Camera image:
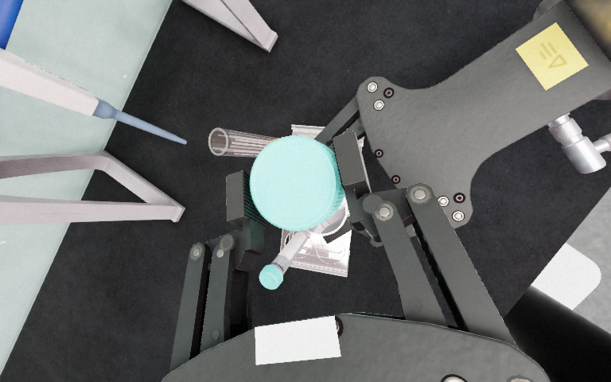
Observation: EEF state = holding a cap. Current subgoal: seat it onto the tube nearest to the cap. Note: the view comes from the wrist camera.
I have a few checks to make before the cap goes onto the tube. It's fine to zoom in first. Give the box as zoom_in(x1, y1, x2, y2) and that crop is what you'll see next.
zoom_in(230, 60, 440, 270)
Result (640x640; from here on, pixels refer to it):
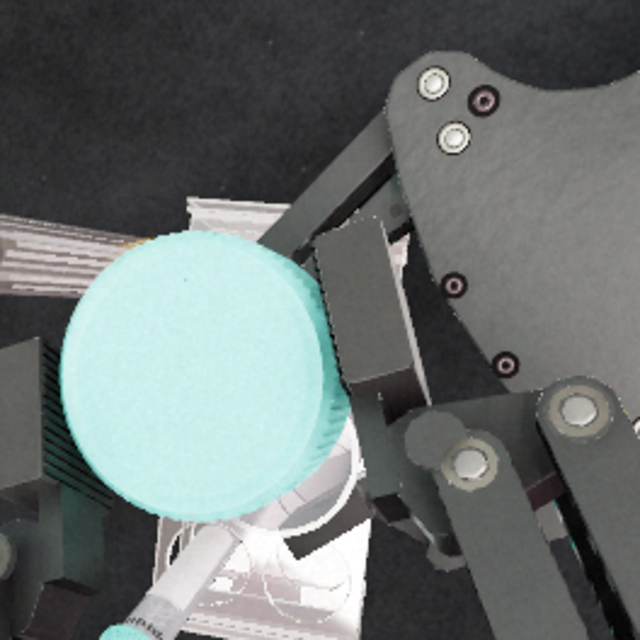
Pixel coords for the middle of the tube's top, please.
[275, 455]
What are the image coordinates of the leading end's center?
[221, 376]
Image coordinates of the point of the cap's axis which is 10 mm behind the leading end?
[197, 377]
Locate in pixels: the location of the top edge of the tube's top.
[275, 372]
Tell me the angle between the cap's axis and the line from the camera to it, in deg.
16.4
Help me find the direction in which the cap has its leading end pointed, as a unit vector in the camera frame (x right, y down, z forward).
[0.27, -0.04, 0.96]
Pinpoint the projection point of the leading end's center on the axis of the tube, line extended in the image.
[241, 484]
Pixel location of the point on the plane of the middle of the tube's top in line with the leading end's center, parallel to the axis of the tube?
[259, 373]
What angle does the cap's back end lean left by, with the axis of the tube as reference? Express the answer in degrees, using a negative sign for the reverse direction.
4.3
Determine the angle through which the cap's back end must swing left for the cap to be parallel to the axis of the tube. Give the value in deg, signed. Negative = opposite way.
-4.3
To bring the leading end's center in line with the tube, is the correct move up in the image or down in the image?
down
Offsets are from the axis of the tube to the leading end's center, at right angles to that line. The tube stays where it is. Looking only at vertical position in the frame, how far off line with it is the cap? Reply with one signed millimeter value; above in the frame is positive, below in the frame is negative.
+13.9 mm
